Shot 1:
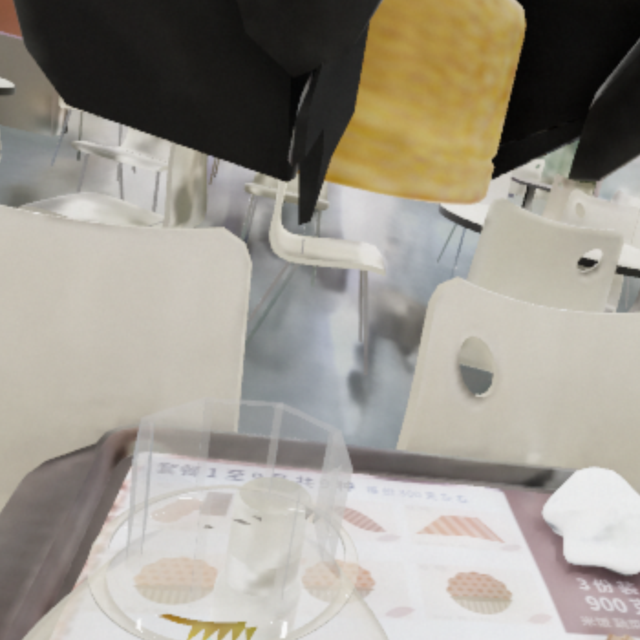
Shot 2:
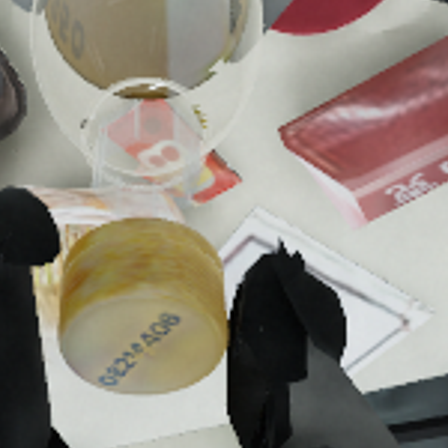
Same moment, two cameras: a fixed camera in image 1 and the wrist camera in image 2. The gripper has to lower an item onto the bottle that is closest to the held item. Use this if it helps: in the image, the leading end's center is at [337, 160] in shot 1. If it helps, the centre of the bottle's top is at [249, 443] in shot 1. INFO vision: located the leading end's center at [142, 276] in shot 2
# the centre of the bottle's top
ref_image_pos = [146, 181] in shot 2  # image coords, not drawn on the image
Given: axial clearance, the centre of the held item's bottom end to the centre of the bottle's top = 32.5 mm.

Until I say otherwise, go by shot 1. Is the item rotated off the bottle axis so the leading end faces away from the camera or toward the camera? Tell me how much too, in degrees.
Away, 1 degree
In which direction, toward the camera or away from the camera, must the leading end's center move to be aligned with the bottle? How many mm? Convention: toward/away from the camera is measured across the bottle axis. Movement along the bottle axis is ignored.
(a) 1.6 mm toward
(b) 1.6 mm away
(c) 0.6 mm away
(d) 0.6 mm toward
b
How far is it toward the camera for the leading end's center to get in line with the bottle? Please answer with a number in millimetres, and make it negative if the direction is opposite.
-1.6
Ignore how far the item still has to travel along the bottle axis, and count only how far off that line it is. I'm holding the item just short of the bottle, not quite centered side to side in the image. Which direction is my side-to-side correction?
Leftward.
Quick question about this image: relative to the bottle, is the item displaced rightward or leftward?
It's displaced rightward.
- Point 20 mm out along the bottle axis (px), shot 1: [274, 272]
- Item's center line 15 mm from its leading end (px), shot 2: [142, 340]
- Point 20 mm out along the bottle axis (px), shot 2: [144, 246]
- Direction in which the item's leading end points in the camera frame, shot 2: [0.01, -0.76, 0.65]
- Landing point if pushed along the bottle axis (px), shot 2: [144, 165]
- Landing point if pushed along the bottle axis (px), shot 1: [286, 454]
